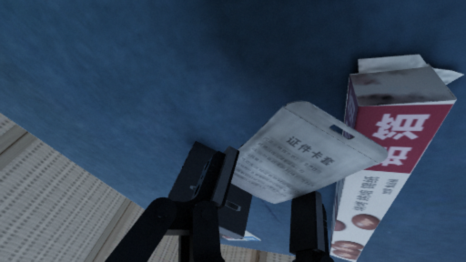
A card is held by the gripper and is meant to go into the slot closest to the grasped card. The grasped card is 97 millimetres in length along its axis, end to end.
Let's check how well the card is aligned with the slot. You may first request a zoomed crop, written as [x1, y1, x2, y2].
[140, 12, 390, 262]
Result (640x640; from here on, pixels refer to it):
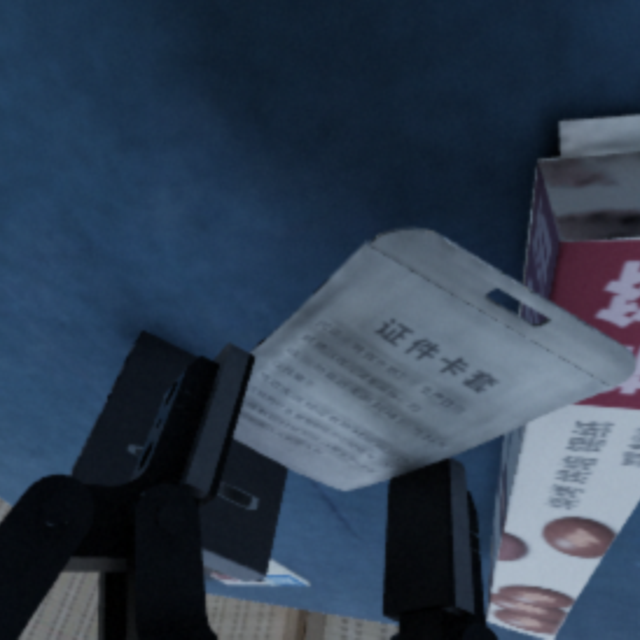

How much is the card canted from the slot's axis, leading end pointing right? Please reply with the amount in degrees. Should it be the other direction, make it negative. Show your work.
Leading end at (269, 455)
50 mm back along its center line: (367, 395)
If it were straight, that would be at (367, 392)
The difference has a component of 0.8 px left
At about 3.55 px/mm, that's 0.8 / 3.55 = 0.2 mm
Its rear end leans asin(0.2 / 50) = 0° that way
So: 0

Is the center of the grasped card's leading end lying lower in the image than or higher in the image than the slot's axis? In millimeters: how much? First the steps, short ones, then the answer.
Leading end at (269, 455), slot at (194, 476)
Gap along the axis ≈ 87.7 mm
Pushed straight in, it lands at (175, 516)
Its miss has a component of 42.1 px toward the bottom of the picture
Scale that way ≈ 2.31 px/mm
Offset = 42.1 / 2.31 = 18.2 mm
So: lower, 18.2 mm

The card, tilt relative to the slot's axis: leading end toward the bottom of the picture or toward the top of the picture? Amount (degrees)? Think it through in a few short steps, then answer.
Leading end at (269, 455)
50 mm back along its center line: (367, 395)
If it were straight, that would be at (367, 392)
The difference has a component of 3.4 px toward the bottom of the picture
At about 3.91 px/mm, that's 3.4 / 3.91 = 0.9 mm
Its rear end leans asin(0.9 / 50) = 1° that way, so its leading end points toward the top of the picture
So: up, 1°
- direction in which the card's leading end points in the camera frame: [-0.42, 0.51, 0.76]
